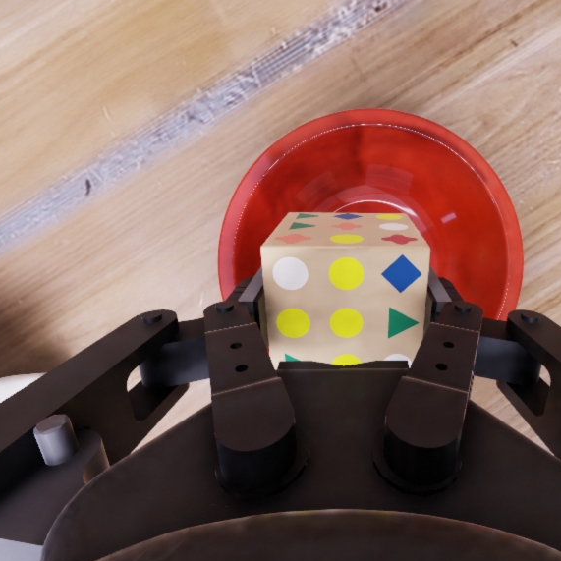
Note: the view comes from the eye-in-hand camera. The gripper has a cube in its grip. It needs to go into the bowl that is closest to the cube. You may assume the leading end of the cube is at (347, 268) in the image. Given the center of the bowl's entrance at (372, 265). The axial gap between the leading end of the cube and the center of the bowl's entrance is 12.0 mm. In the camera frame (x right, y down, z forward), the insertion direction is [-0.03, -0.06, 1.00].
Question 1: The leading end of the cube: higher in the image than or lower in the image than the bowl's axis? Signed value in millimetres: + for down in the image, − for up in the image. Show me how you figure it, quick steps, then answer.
Leading end at (347, 268), bowl at (372, 265)
Gap along the axis ≈ 12.0 mm
Pushed straight in, it lands at (348, 266)
Its miss has a component of 1.1 px down in the image
Scale that way ≈ 1.87 px/mm
Offset = 1.1 / 1.87 = 0.6 mm
Answer: 0.6
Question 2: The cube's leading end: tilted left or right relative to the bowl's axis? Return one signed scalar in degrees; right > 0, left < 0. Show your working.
Leading end at (347, 268)
50 mm back along its center line: (346, 314)
If it were straight, that would be at (345, 277)
The difference has a component of 1.2 px right
At about 2.73 px/mm, that's 1.2 / 2.73 = 0.4 mm
Its rear end leans asin(0.4 / 50) = 0° that way
Answer: 0
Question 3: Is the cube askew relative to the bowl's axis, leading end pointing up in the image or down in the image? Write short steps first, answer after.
Leading end at (347, 268)
50 mm back along its center line: (346, 314)
If it were straight, that would be at (345, 277)
The difference has a component of 38.2 px down in the image
At about 2.71 px/mm, that's 38.2 / 2.71 = 14.1 mm
Its rear end leans asin(14.1 / 50) = 16° that way, so its leading end points up in the image
Answer: Up
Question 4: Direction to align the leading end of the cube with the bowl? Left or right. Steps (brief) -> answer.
Leading end at (347, 268), bowl at (372, 265)
Gap along the axis ≈ 12.0 mm
Pushed straight in, it lands at (348, 266)
Its miss has a component of 24.5 px left
Scale that way ≈ 1.87 px/mm
Offset = 24.5 / 1.87 = 13.1 mm
Answer: Right
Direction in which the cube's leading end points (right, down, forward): [-0.04, -0.34, 0.94]
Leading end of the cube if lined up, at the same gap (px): (373, 266)
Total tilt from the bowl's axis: 16°
